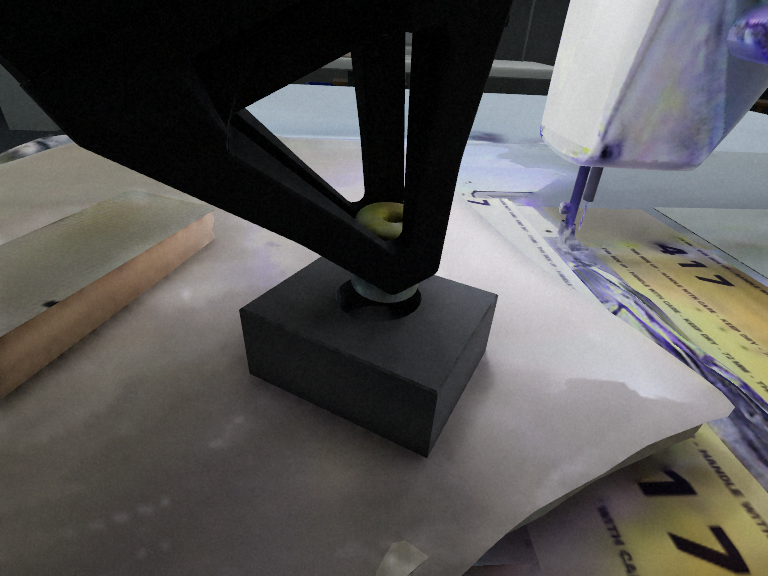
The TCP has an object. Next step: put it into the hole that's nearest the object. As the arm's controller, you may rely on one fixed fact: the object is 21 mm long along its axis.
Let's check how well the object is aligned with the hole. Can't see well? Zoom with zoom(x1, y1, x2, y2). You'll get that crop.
zoom(280, 160, 460, 340)
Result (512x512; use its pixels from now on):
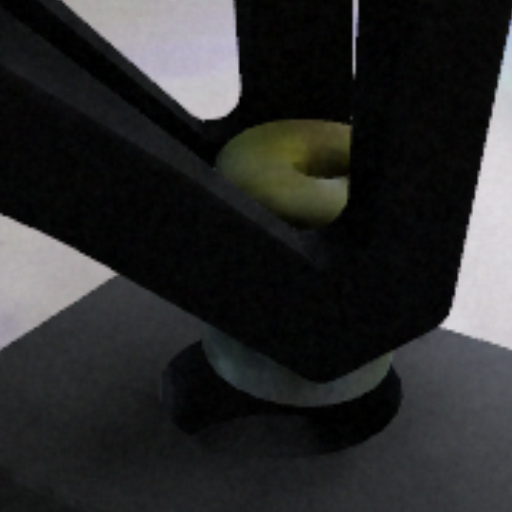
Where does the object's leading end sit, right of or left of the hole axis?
right
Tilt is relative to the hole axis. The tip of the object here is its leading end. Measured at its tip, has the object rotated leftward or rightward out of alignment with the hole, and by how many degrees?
Leftward, 5°
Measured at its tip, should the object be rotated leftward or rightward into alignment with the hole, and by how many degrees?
Rightward, 5°
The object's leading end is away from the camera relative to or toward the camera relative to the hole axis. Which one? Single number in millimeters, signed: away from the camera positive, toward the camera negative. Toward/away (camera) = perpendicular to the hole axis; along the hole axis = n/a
-0.7
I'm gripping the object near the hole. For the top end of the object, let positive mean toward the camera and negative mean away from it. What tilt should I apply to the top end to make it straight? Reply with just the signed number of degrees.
-5
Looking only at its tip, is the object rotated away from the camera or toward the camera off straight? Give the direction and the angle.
Away from the camera, 5°
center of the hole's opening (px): (281, 385)
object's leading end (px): (297, 345)
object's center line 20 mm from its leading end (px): (325, 172)
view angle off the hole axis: 57°
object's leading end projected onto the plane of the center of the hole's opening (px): (295, 390)
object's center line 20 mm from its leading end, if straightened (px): (308, 163)
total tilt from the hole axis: 6°
